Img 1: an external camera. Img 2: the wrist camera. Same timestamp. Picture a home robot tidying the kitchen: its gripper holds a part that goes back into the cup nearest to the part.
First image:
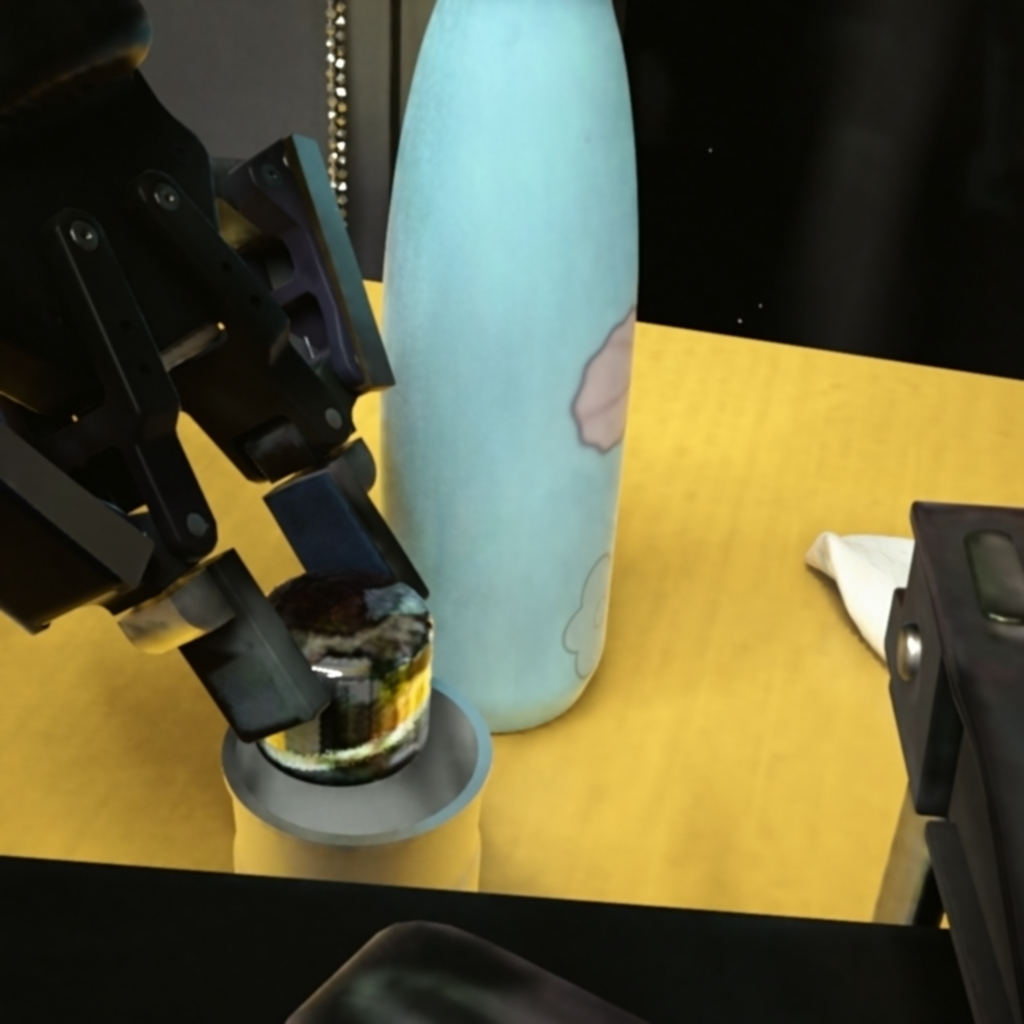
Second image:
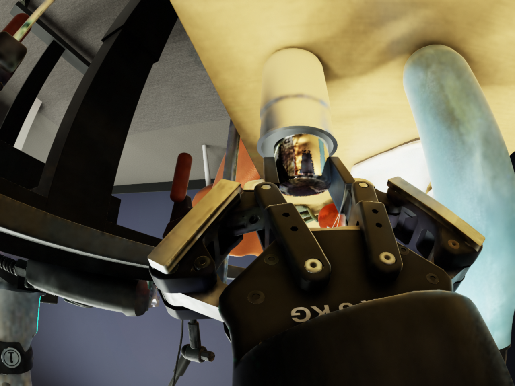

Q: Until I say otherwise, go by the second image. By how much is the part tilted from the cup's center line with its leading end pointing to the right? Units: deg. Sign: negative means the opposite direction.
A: -1
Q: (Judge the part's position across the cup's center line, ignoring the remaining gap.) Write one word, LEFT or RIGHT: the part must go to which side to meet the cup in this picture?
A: LEFT
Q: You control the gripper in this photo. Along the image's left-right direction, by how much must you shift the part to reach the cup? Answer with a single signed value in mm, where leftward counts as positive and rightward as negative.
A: +2.4 mm
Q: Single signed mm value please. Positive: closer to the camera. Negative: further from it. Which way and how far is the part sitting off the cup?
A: 4.8
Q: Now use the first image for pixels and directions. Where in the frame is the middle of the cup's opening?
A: x=358, y=750
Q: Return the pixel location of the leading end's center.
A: x=340, y=729
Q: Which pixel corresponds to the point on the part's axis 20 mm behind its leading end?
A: x=340, y=656
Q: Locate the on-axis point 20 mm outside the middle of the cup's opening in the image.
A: x=357, y=678
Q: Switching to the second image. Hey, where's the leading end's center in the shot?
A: x=300, y=147
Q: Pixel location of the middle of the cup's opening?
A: x=297, y=147
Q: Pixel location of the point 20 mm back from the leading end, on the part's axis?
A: x=302, y=173
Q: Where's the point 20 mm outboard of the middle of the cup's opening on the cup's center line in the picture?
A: x=298, y=172
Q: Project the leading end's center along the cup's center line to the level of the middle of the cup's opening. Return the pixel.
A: x=300, y=144
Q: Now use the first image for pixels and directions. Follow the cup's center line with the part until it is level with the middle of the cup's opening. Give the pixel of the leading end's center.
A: x=340, y=738
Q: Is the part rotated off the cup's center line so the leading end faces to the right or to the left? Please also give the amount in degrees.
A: 0 degrees
